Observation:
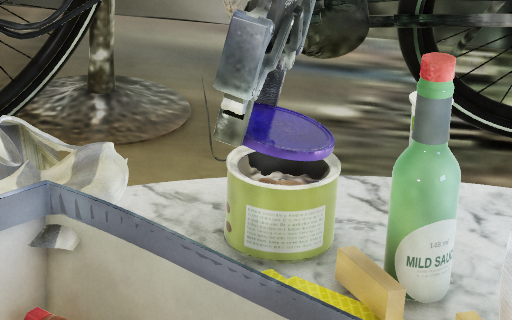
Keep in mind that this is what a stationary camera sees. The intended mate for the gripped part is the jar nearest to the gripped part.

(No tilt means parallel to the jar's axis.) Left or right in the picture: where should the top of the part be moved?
Left
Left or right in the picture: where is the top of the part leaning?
Right
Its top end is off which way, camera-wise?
Away from the camera.
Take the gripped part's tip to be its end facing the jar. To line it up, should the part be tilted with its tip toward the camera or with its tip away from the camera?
Tilt it 2° with its tip away from the camera.
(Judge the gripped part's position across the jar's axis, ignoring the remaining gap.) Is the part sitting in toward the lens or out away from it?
in
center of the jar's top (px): (283, 161)
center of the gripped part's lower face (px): (276, 135)
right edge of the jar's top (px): (341, 165)
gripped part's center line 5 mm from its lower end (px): (277, 129)
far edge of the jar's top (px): (284, 139)
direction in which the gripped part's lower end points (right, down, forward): [-0.25, 0.90, 0.36]
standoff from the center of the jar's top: 23 mm
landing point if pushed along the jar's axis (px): (274, 163)
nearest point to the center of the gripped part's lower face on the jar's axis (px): (285, 133)
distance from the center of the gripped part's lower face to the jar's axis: 8 mm
